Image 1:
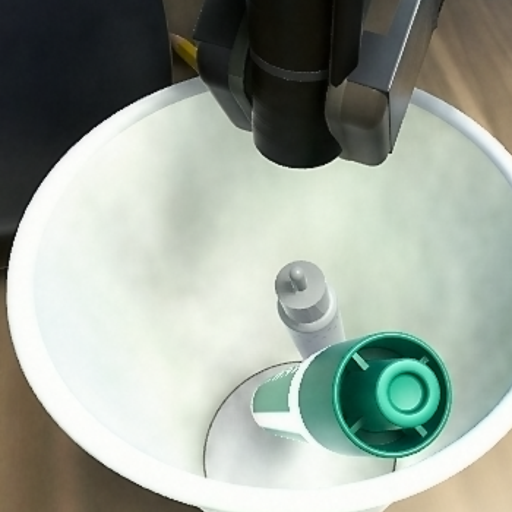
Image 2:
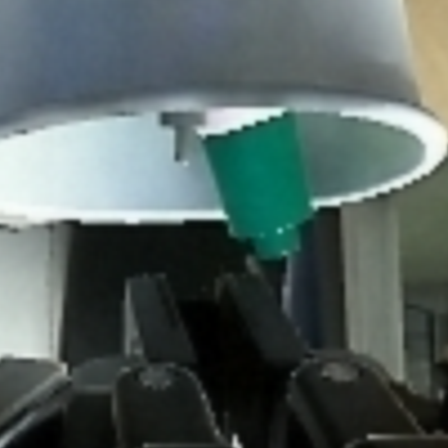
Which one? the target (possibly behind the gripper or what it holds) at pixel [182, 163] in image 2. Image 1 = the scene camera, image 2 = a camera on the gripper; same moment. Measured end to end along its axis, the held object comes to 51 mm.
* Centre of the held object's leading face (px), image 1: (299, 136)
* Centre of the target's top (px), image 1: (296, 270)
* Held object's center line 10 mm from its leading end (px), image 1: (301, 71)
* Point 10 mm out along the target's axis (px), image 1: (296, 232)
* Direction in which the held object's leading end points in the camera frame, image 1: [-0.11, 0.56, 0.82]
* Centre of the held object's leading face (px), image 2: (187, 306)
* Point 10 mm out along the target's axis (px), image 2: (184, 218)
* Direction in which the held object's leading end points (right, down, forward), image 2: [-0.03, -1.00, 0.07]
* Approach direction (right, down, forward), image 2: [-0.04, -1.00, 0.02]
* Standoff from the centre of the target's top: 26 mm
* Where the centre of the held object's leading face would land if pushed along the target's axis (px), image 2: (181, 160)
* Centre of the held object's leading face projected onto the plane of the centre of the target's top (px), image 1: (299, 255)
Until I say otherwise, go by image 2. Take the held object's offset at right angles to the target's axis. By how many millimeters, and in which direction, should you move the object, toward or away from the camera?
3 mm away from the camera
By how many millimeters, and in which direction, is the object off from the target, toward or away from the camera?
3 mm toward the camera
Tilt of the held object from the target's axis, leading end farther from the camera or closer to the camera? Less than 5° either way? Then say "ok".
ok
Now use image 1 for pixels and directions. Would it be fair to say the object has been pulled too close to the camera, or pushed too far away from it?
pushed
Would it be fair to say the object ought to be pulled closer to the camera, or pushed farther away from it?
pulled
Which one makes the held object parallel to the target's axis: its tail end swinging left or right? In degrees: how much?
1° left
